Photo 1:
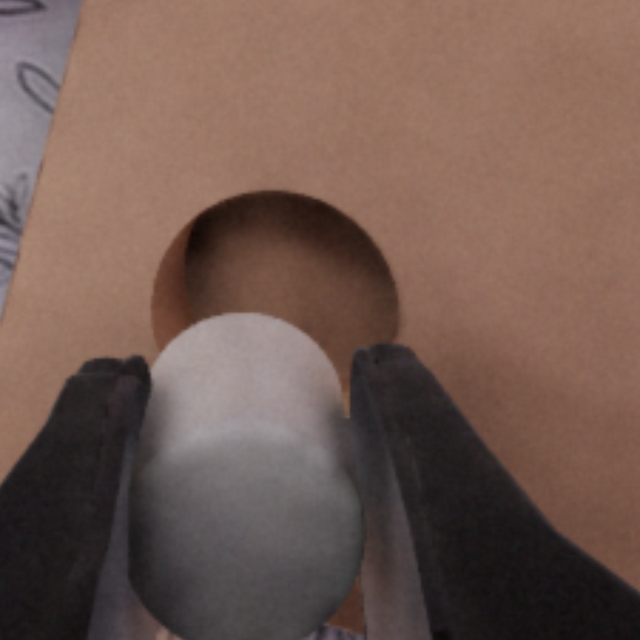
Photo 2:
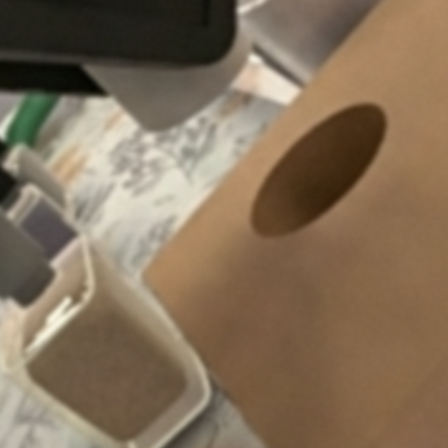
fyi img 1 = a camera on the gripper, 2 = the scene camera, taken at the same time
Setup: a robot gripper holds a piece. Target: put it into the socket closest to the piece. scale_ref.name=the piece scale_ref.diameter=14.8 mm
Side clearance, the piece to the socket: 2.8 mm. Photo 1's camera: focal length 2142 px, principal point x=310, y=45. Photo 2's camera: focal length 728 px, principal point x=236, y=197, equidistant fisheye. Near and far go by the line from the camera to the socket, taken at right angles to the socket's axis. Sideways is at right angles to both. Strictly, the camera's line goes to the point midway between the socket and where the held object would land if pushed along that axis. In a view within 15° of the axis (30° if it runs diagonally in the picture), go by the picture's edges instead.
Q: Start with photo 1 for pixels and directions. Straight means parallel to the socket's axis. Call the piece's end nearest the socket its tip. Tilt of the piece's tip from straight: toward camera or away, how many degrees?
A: Away, 5.5°
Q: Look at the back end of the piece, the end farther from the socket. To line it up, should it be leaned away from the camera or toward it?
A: Away
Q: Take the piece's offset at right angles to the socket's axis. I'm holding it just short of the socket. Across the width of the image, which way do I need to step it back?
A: To the left.
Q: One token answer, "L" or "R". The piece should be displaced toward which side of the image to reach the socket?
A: L
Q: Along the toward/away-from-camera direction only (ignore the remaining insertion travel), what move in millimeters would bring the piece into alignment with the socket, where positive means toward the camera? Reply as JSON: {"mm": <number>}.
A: {"mm": 2.5}
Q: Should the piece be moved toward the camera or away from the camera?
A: toward the camera
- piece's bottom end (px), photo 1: x=242, y=411
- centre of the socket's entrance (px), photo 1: x=274, y=314
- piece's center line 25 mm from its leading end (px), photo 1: x=243, y=521
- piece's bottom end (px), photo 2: x=195, y=83
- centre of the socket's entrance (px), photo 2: x=315, y=167
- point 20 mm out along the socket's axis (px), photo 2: x=192, y=45
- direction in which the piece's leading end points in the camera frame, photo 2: [0.59, 0.65, 0.49]
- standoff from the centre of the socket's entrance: 17.2 mm
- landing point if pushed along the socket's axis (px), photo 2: x=303, y=187
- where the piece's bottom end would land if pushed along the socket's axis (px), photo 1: x=276, y=349
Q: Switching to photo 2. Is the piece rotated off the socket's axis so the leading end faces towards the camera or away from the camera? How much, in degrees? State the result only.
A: away, 7.7 degrees
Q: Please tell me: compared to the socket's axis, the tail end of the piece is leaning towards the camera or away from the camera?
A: towards
